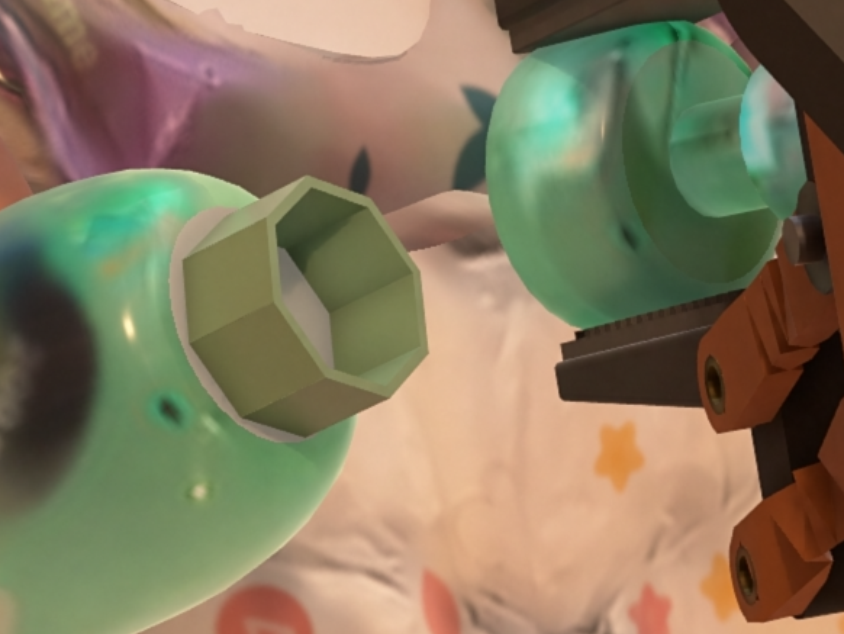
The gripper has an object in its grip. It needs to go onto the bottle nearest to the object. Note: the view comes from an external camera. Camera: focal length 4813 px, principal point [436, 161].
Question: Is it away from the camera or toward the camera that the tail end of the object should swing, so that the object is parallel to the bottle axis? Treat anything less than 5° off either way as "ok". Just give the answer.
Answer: away

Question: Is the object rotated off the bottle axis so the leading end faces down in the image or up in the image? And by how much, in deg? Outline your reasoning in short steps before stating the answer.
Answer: Leading end at [582, 187]
30 mm back along its center line: [786, 144]
If it were straight, that would be at [783, 89]
The difference has a component of 50.2 px down in the image
At about 9.08 px/mm, that's 50.2 / 9.08 = 5.5 mm
Its tail end leans asin(5.5 / 30) = 11° that way, so its leading end points up in the image
=> up, 11°

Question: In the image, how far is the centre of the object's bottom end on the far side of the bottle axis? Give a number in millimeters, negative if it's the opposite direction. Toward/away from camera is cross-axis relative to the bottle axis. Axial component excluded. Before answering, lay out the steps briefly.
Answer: Leading end at [582, 187], bottle at [348, 285]
Gap along the axis ≈ 35.3 mm
Pushed straight on, it lands at [361, 294]
Its miss has a component of 7.7 px away from the camera
Scale that way ≈ 5.17 px/mm
Offset = 7.7 / 5.17 = 1.5 mm
=> +1.5
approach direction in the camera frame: [-0.72, 0.36, 0.59]
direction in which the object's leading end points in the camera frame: [-0.73, 0.16, 0.67]
